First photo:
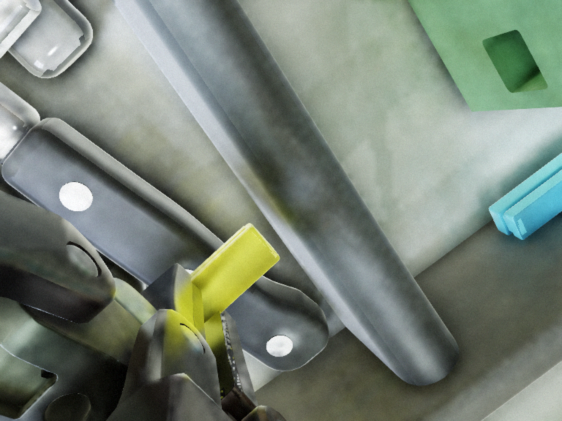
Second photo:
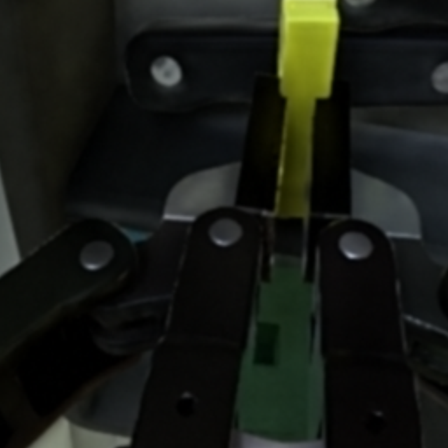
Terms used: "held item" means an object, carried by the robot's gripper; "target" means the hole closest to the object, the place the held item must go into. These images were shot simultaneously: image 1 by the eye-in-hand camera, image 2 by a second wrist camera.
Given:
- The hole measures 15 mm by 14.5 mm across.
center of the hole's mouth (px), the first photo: [513, 63]
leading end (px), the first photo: [264, 238]
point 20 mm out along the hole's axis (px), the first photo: [440, 115]
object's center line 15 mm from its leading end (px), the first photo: [213, 285]
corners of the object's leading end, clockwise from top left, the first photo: [248, 220], [276, 250], [282, 258], [251, 225]
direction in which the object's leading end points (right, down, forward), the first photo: [0.74, -0.67, 0.04]
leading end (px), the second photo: [293, 202]
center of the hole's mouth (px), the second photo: [257, 342]
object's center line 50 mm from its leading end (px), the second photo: [309, 32]
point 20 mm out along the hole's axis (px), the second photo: [266, 307]
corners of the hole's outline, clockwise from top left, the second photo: [235, 320], [280, 323], [280, 366], [233, 362]
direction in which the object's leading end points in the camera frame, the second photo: [-0.02, 0.65, 0.76]
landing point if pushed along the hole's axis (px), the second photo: [257, 343]
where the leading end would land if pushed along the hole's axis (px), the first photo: [514, 63]
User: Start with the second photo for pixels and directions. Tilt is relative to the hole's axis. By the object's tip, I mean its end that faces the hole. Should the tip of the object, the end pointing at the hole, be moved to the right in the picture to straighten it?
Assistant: No
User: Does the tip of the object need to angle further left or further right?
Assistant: Further left
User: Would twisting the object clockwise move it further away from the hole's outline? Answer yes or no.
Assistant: No
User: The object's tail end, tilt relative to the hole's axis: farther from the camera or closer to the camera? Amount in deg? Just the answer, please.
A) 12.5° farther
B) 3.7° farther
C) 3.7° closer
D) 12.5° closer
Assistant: C
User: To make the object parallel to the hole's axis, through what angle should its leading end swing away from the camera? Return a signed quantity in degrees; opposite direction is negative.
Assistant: -3.7
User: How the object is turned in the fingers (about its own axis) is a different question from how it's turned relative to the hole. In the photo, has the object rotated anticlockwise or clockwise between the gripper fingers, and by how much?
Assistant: It has rotated 7.5° anticlockwise between the fingers.
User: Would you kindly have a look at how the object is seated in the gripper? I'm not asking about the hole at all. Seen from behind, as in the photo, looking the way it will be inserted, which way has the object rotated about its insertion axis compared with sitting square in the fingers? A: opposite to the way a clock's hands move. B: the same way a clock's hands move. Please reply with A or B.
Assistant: A
